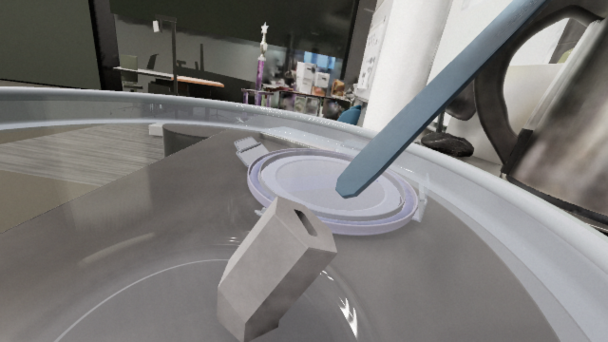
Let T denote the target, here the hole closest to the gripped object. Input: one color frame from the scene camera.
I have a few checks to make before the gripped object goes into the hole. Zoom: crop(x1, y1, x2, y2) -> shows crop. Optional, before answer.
crop(250, 60, 470, 280)
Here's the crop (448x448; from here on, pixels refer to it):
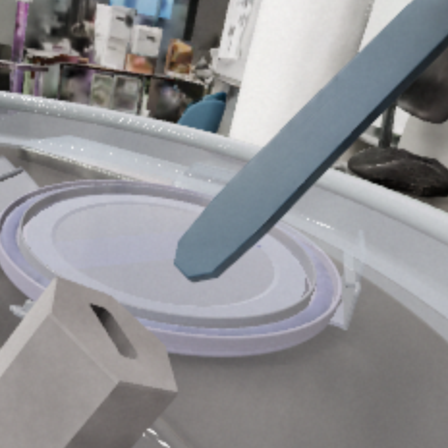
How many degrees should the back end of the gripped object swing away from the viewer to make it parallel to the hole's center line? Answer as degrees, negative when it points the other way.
-8
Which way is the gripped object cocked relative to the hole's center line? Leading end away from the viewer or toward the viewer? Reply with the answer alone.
Toward
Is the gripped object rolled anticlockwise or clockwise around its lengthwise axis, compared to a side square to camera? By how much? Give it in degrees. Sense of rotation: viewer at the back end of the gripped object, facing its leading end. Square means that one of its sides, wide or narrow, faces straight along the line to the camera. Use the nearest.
34 deg clockwise
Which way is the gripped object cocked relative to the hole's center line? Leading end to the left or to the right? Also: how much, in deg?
5 deg left
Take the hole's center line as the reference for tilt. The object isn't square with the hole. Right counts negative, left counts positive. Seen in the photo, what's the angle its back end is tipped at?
-5°
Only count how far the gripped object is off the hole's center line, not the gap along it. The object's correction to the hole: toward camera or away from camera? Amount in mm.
Toward camera, 3 mm.
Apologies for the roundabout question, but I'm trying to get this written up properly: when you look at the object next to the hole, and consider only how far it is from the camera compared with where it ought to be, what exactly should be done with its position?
Move it closer to the camera
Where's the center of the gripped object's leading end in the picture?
(182, 273)
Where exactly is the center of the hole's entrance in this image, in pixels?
(114, 330)
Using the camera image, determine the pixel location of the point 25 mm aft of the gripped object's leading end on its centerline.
(293, 162)
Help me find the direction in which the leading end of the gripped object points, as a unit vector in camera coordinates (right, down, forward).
[-0.69, 0.72, 0.09]
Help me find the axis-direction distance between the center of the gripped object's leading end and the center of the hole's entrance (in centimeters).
1.4
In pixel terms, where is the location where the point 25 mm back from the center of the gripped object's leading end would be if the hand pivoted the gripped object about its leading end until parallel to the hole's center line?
(284, 149)
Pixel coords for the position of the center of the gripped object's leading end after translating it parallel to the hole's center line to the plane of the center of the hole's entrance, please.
(130, 337)
